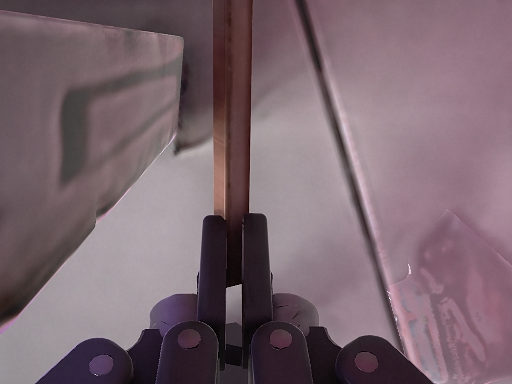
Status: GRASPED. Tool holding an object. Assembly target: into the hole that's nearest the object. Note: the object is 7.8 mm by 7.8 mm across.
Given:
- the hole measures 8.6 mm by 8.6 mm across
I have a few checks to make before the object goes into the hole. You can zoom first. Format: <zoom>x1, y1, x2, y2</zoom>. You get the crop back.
<zoom>50, 104, 330, 384</zoom>
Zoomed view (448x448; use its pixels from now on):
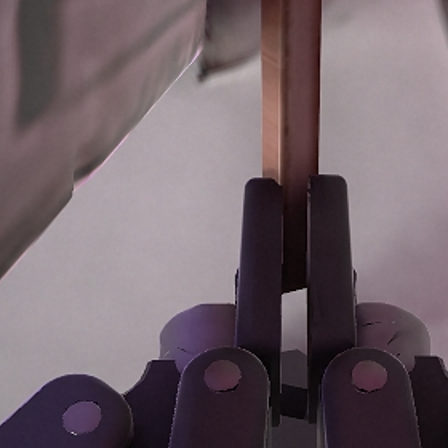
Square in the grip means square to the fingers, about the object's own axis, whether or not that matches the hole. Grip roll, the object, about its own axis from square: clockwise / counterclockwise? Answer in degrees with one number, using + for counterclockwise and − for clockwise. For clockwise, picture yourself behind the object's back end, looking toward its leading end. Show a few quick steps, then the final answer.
Across its leading end, its midline runs from (270, 286) to (308, 277)
Square in the fingers, that would run from (268, 282) to (310, 281)
So it's rolled about 26° counterclockwise
Final answer: 26
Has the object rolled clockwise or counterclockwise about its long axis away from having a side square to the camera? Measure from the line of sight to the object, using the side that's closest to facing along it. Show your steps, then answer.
Across its leading end, its midline runs from (270, 286) to (308, 277)
Square to the camera, that would run from (268, 282) to (310, 282)
So it's rolled about 27° counterclockwise
Final answer: counterclockwise
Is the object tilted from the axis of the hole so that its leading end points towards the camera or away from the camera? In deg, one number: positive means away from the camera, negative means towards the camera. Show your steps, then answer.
If it were straight, the object would be seen about 51° from end-on
It's seen about 60° from end-on
Its back end leans 60 - 51 = 9° away from the camera, so its leading end points towards the camera
Final answer: -9
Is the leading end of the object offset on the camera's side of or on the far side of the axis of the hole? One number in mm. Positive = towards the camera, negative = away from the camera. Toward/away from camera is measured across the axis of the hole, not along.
3.6
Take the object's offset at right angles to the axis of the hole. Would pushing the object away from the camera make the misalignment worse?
No
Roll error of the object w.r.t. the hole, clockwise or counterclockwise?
counterclockwise
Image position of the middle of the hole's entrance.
(290, 401)
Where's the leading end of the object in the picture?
(289, 282)
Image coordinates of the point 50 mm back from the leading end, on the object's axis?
(291, 16)
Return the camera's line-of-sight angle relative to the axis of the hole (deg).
45 degrees
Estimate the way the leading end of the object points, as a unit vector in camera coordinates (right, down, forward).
[-0.02, 0.93, 0.36]
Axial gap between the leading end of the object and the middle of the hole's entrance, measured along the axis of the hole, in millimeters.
32.7 mm
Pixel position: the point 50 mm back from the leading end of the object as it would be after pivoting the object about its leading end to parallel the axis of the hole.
(351, 40)
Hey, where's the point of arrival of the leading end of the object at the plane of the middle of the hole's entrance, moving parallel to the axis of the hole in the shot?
(257, 405)
